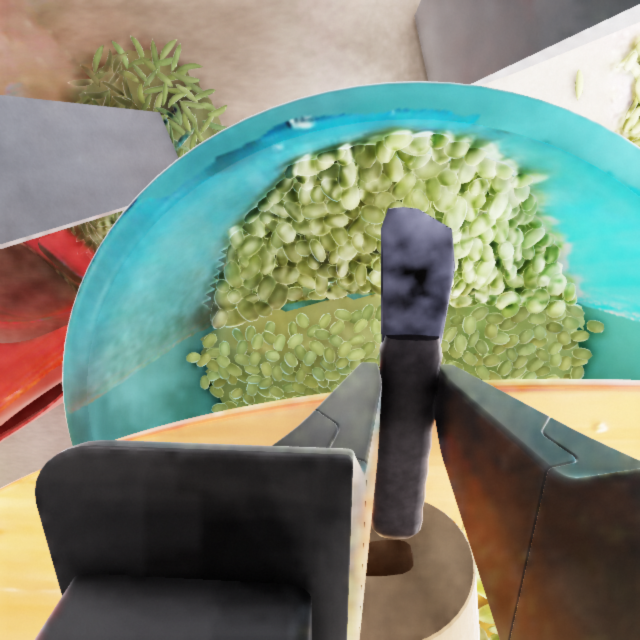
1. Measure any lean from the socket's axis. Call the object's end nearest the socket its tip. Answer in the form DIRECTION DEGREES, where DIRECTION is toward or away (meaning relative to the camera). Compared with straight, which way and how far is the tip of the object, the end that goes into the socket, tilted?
away 2
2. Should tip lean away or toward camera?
toward
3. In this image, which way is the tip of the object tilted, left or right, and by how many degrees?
Left, 10 degrees
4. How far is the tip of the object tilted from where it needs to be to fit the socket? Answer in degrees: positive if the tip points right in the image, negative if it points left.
-10°
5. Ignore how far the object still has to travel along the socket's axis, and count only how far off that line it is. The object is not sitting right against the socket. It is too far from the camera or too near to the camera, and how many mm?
Too far from the camera, by 1.4 mm.
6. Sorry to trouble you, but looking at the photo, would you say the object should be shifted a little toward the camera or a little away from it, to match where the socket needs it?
toward
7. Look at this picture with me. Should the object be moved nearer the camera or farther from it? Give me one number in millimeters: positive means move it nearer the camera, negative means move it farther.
+1.4 mm
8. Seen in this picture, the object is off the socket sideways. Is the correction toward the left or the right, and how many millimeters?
Toward the left, 4.1 mm
